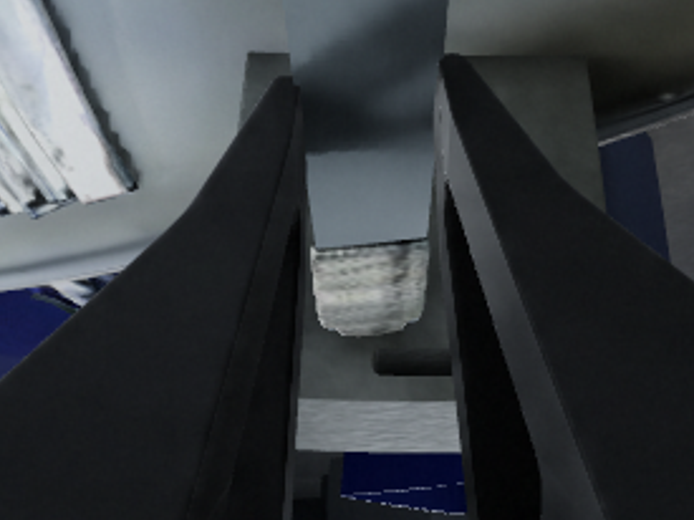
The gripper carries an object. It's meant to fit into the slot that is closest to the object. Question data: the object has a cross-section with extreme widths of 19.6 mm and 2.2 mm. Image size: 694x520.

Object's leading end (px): (371, 330)
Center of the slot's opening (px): (432, 362)
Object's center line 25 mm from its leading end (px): (370, 285)
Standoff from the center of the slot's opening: 0 mm
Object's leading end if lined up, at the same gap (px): (432, 361)
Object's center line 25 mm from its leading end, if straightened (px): (372, 287)
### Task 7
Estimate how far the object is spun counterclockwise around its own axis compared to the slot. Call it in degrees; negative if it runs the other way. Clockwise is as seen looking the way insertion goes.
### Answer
8
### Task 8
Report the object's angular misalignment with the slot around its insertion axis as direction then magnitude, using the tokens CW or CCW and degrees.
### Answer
CCW 8
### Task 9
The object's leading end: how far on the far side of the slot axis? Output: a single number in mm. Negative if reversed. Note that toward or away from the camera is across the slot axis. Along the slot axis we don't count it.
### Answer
5
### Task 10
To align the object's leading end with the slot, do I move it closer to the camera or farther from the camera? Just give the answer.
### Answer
Closer
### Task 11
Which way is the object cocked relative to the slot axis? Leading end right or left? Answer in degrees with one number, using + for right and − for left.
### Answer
1
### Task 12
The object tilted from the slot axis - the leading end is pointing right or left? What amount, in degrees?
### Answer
1° right
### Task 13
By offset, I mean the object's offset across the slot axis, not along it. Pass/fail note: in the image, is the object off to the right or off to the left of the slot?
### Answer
Off to the left
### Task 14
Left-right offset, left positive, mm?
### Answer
12 mm
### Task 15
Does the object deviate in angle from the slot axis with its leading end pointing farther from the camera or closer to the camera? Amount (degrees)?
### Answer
1° closer
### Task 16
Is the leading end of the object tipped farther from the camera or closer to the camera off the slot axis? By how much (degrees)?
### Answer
1° closer
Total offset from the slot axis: 13 mm
